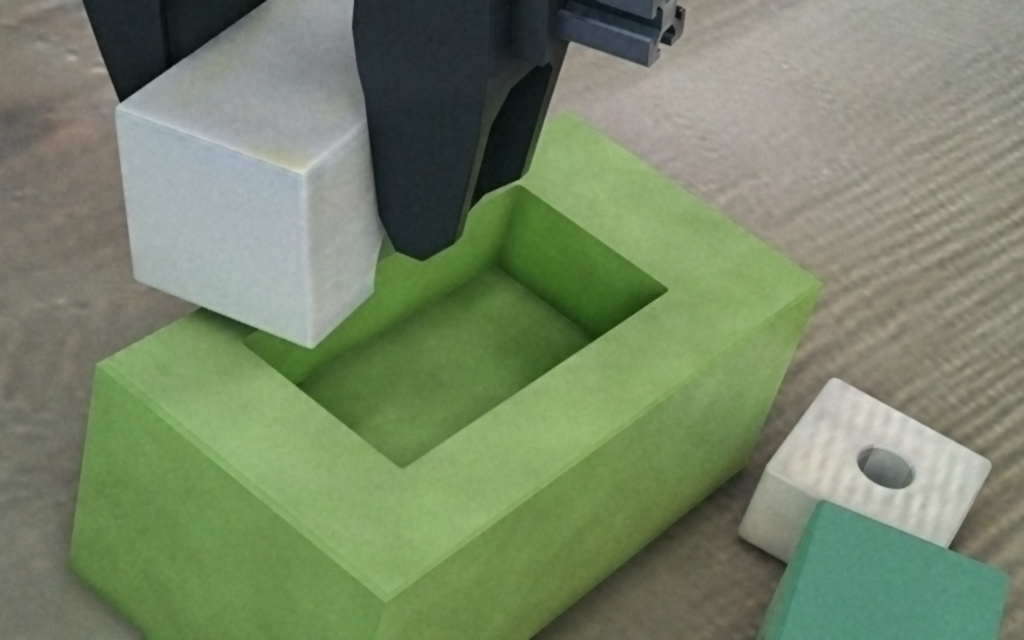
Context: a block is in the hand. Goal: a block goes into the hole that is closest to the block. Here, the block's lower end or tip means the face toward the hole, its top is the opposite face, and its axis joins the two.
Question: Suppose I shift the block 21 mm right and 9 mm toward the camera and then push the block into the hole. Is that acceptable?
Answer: No. Swing the block's top 12° right and 2° toward the camera, pivoting on its lower end. Roll it 9° clockwise, as seen from its top. Then make that move, and guide it straight in.
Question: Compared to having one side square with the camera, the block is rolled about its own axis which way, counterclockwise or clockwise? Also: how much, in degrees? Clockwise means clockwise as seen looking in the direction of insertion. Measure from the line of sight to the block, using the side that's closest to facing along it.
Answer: Clockwise, 35°
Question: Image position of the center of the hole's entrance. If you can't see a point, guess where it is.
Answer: (465, 314)
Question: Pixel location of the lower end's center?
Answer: (345, 209)
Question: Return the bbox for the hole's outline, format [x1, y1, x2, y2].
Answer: [238, 183, 670, 469]
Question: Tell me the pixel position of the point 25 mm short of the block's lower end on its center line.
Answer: (340, 61)
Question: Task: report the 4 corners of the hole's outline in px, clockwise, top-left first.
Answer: (238, 340), (518, 183), (670, 289), (401, 469)
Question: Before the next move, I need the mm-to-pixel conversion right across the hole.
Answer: 6.9
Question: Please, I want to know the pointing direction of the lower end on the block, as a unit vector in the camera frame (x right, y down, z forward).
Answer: [-0.02, 0.80, 0.61]
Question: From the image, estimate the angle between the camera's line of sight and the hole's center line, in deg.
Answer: 50°
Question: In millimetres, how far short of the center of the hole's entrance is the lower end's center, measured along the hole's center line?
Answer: 6 mm
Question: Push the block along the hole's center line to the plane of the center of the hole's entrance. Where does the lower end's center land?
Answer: (338, 241)
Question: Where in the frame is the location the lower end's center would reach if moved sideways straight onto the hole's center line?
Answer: (474, 282)
